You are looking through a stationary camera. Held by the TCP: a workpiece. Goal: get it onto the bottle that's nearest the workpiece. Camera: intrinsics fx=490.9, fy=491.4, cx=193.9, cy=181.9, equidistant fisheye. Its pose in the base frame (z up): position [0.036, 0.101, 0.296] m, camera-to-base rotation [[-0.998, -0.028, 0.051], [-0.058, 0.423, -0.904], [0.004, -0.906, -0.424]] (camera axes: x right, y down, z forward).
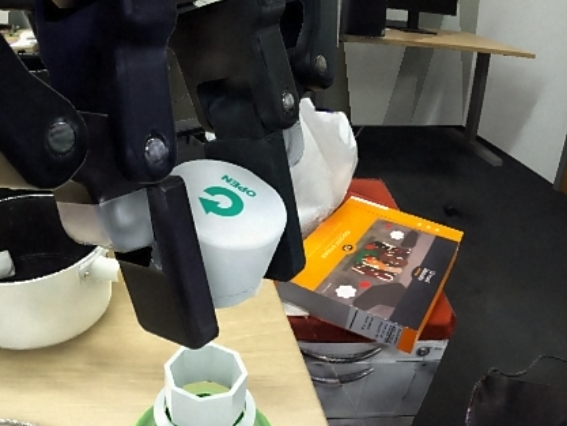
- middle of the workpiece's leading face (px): (204, 261)
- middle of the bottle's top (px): (205, 369)
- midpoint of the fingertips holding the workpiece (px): (228, 302)
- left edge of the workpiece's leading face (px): (144, 250)
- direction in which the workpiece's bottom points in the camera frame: [-0.21, 0.77, 0.60]
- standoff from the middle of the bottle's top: 39.1 mm
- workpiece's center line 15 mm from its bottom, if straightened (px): (205, 207)
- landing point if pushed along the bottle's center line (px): (202, 369)
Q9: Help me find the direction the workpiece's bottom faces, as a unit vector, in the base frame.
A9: [0.22, -0.20, -0.95]
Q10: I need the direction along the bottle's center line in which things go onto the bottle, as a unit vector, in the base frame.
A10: [0.00, 0.00, -1.00]
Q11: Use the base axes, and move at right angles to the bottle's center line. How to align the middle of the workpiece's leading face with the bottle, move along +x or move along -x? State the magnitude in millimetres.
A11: 0.9 mm -x
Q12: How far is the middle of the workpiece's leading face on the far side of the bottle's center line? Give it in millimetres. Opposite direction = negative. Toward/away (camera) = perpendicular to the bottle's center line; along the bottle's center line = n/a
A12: 0.1
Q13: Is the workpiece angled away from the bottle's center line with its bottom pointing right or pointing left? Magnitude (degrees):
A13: 12 deg left
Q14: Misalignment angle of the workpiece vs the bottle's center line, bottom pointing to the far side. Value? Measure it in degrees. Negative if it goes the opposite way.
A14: 12
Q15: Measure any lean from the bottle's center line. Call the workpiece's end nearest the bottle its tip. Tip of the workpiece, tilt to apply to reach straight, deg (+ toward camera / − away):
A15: 12°
